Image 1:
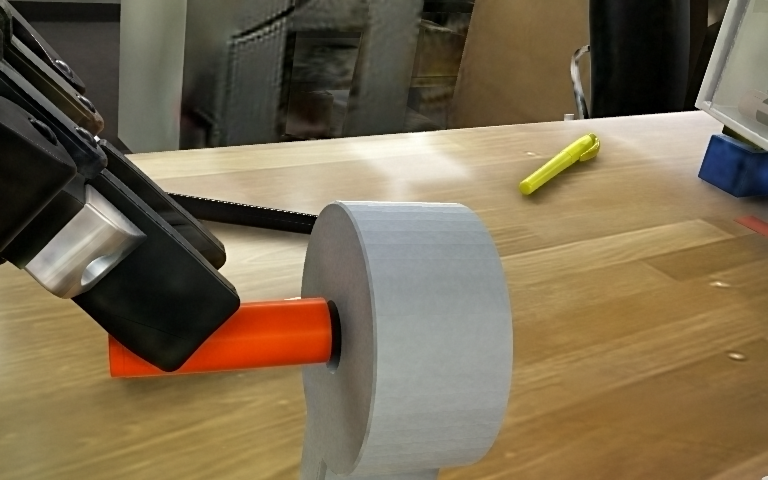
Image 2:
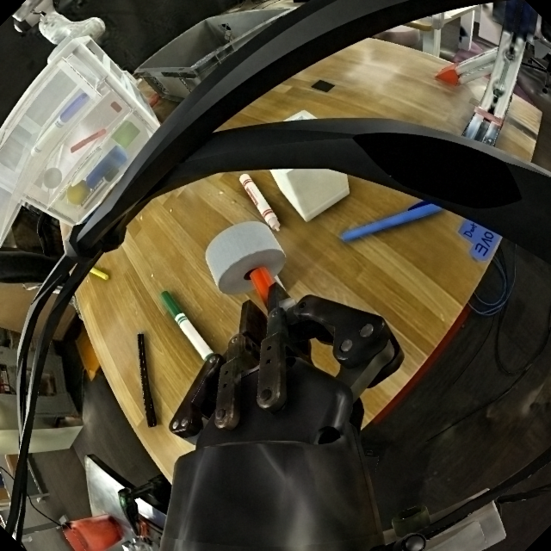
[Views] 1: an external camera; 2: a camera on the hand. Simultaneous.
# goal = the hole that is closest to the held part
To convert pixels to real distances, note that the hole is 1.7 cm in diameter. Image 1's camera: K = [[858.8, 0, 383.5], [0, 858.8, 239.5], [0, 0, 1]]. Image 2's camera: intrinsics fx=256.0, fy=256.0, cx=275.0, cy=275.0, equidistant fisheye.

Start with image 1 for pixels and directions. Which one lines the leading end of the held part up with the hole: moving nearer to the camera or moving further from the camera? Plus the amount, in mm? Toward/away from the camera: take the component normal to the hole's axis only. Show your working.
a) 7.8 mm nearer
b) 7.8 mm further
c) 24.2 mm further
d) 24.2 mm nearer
Image 1: leading end at (324, 329), hole at (331, 336)
Image 2: leading end at (257, 272), hole at (252, 274)
Let g be the gap along the axis, d the offset away from image 1's camera, and s the offset downward in image 1
s ≈ -1.6 mm
In image 1 it looks 1.4 mm out along the axis: 0.96 g + 0.27 d = 1.4
In image 2 it looks 4.2 mm across the axis (right is positive): -0.69 d + 0.72 s = 4.2
Solving: g = 3.6 mm, d = -7.8 mm
Final answer: b
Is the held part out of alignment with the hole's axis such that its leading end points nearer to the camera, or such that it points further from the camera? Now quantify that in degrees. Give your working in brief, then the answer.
Leading end at (324, 329)
30 mm back along its center line: (188, 340)
If it were straight, that would be at (188, 334)
The difference has a component of 0.9 px further from the camera
At about 0.54 px/mm, that's 0.9 / 0.54 = 1.7 mm
Its rear end leans asin(1.7 / 30) = 3° that way, so its leading end points nearer to the camera
Final answer: nearer, 3°
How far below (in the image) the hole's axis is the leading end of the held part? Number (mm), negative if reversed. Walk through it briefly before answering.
Leading end at (324, 329), hole at (331, 336)
Gap along the axis ≈ 3.6 mm
Pushed straight in, it lands at (340, 329)
Its miss has a component of 7.0 px toward the top of the picture
Scale that way ≈ 4.38 px/mm
Offset = 7.0 / 4.38 = 1.6 mm
Final answer: -1.6
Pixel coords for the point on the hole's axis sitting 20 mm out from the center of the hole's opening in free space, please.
(246, 339)
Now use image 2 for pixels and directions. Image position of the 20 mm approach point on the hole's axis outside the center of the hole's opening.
(263, 293)
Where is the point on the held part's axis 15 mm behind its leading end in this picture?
(265, 287)
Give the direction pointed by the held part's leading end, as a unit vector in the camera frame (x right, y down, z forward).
[-0.45, -0.83, 0.34]
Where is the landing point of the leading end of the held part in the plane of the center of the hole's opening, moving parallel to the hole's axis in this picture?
(255, 268)
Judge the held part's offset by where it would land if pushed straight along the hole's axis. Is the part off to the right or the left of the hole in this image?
The right
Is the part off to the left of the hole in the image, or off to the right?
It's off to the right.
